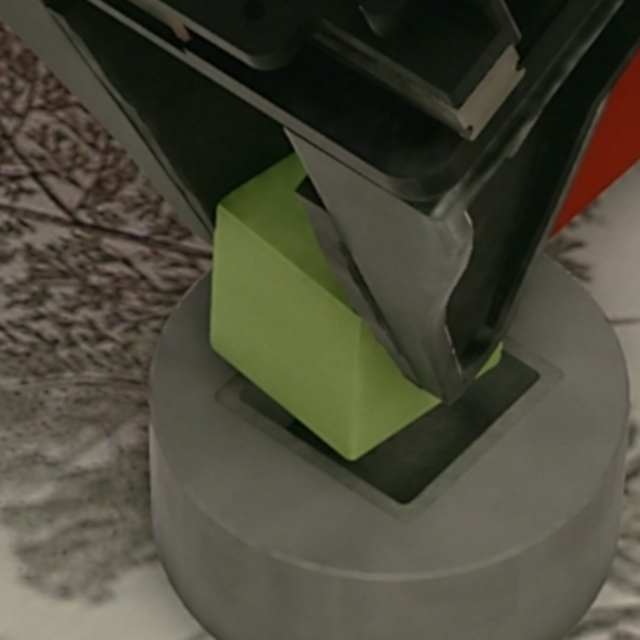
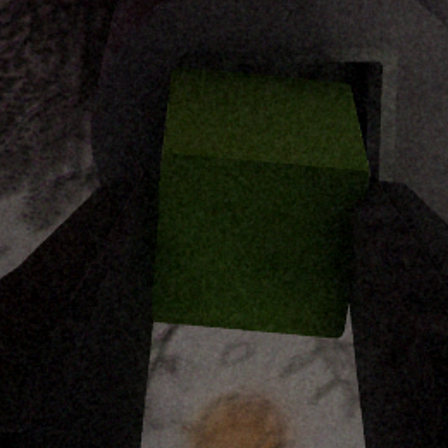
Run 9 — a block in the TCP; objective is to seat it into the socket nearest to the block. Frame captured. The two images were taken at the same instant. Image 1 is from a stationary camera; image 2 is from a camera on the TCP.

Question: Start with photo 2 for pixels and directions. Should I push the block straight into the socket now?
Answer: Not yet. Tilt the block's rear end 4° to the far side, pivoting on its leading end. Roll it 7° counterclockwise, as seen from its rear end. Shift the block 5 mm right. Then guide it straight in.
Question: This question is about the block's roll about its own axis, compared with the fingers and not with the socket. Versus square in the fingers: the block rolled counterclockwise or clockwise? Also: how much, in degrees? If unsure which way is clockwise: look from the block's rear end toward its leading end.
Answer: 6° clockwise
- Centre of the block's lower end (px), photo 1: [354, 355]
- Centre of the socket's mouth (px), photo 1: [389, 385]
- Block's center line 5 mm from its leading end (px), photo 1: [356, 327]
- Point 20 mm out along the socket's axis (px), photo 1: [392, 275]
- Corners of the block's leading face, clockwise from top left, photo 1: [206, 347], [359, 249], [502, 363], [350, 466]
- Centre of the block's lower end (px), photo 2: [252, 150]
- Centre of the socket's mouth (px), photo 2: [288, 143]
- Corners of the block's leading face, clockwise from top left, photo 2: [172, 63], [351, 80], [328, 233], [159, 217]
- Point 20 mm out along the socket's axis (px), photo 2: [297, 227]
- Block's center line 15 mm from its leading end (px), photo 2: [254, 206]
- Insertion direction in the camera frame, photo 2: [0.02, -0.42, 0.91]
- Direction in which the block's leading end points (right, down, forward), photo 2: [0.03, -0.37, 0.93]
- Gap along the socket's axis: 2 mm
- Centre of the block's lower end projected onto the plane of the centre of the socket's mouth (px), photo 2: [252, 145]
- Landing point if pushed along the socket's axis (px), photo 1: [354, 364]
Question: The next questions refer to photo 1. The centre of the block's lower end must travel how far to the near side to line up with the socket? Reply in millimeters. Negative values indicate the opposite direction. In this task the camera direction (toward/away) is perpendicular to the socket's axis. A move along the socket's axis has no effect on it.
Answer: 3
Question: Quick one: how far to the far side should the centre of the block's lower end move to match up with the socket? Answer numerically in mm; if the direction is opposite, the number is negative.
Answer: -3
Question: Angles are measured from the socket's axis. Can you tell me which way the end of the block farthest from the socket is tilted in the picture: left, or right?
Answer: Right
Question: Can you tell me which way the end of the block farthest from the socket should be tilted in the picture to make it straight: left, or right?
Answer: Left
